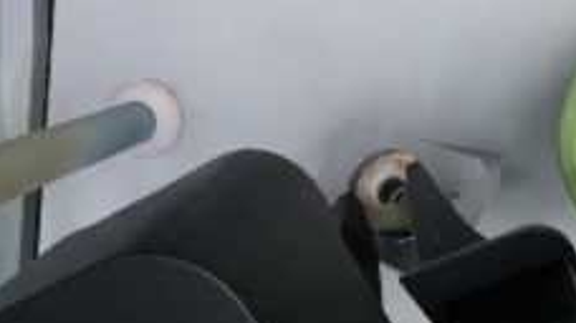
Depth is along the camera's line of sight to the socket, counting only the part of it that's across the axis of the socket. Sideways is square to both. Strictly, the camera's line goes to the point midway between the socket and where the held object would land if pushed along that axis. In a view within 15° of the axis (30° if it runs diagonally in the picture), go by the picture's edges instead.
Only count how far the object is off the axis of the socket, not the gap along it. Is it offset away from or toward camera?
Toward
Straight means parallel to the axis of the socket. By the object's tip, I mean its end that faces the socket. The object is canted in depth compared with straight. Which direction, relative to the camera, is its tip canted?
Away from the camera
